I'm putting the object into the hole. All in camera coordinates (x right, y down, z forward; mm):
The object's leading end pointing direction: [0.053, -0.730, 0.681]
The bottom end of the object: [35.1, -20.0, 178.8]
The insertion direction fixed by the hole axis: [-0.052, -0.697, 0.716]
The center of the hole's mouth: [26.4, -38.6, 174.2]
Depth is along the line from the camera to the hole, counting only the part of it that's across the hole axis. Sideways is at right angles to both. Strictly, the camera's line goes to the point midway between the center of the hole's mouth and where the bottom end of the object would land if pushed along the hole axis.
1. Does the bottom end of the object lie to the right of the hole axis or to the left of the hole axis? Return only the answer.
right
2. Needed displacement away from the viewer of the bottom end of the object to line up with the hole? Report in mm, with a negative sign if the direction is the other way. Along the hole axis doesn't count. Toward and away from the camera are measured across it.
-18.3
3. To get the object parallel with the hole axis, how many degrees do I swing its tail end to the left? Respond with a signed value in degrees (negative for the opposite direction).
-7
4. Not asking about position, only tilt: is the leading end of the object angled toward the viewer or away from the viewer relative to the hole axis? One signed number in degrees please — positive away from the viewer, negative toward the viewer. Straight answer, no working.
0
